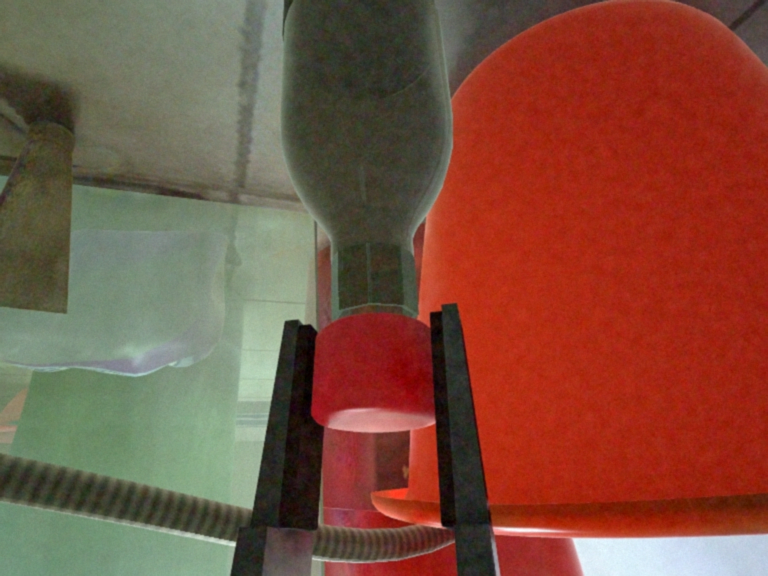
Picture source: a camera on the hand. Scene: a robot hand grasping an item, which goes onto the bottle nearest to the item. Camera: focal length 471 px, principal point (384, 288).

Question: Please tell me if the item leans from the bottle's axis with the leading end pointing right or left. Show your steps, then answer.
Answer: Leading end at (376, 333)
20 mm back along its center line: (377, 411)
If it were straight, that would be at (380, 412)
The difference has a component of 3.2 px left
At about 4.11 px/mm, that's 3.2 / 4.11 = 0.8 mm
Its rear end leans asin(0.8 / 20) = 2° that way, so its leading end points right
So: right
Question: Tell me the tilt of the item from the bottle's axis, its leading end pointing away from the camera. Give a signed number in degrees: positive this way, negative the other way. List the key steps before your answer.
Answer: Leading end at (376, 333)
20 mm back along its center line: (377, 411)
If it were straight, that would be at (380, 412)
The difference has a component of 0.9 px toward the camera
At about 0.54 px/mm, that's 0.9 / 0.54 = 1.7 mm
Its rear end leans asin(1.7 / 20) = 5° that way, so its leading end points away from the camera
So: 5
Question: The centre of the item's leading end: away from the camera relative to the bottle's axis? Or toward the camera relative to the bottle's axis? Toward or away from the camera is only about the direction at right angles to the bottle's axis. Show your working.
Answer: Leading end at (376, 333), bottle at (375, 317)
Gap along the axis ≈ 9.4 mm
Pushed straight on, it lands at (375, 300)
Its miss has a component of 17.6 px toward the camera
Scale that way ≈ 1.18 px/mm
Offset = 17.6 / 1.18 = 14.9 mm
So: toward
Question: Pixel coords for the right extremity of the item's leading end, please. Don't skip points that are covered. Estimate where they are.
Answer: (435, 333)
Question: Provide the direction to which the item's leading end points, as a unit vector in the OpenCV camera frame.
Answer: [-0.01, -0.89, 0.45]
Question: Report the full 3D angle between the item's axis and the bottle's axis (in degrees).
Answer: 5
